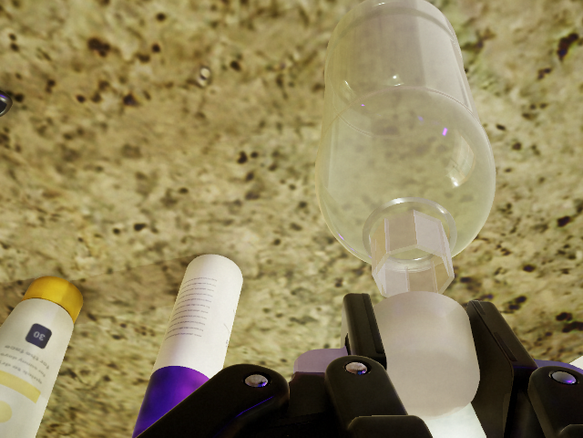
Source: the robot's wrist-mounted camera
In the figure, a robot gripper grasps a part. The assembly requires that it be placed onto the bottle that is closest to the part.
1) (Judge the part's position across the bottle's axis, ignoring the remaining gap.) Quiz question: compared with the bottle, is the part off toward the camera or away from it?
Away from it
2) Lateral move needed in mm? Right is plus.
0.9 mm
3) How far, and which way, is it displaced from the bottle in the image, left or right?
0.9 mm left
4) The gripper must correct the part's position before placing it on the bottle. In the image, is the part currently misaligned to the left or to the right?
To the left
